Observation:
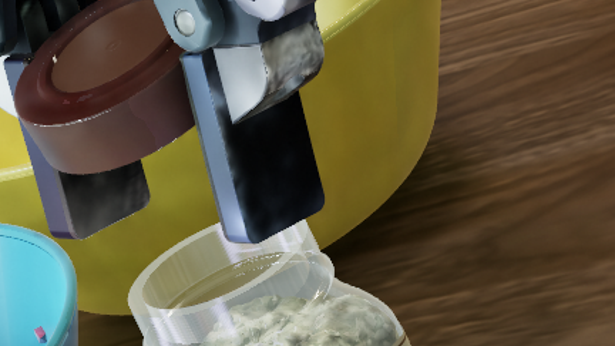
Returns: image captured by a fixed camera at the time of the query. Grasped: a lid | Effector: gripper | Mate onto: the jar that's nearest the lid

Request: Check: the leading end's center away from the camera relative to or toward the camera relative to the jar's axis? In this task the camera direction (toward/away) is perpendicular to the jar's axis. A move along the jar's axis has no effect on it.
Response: Away
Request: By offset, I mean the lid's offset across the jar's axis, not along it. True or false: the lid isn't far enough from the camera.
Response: False
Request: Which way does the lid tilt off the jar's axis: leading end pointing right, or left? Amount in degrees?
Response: Right, 7.1°
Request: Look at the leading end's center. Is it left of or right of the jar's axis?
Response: Right
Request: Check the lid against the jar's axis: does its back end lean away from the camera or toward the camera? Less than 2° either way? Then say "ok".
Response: Toward
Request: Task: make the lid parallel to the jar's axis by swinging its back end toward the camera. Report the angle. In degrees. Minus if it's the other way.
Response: -7.1
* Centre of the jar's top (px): (217, 263)
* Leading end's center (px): (146, 95)
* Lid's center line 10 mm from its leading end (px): (119, 55)
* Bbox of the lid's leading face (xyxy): [44, 19, 249, 175]
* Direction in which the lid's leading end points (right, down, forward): [0.47, 0.73, 0.49]
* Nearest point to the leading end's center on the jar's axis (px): (140, 102)
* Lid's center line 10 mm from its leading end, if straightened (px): (124, 50)
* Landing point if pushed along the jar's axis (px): (223, 255)
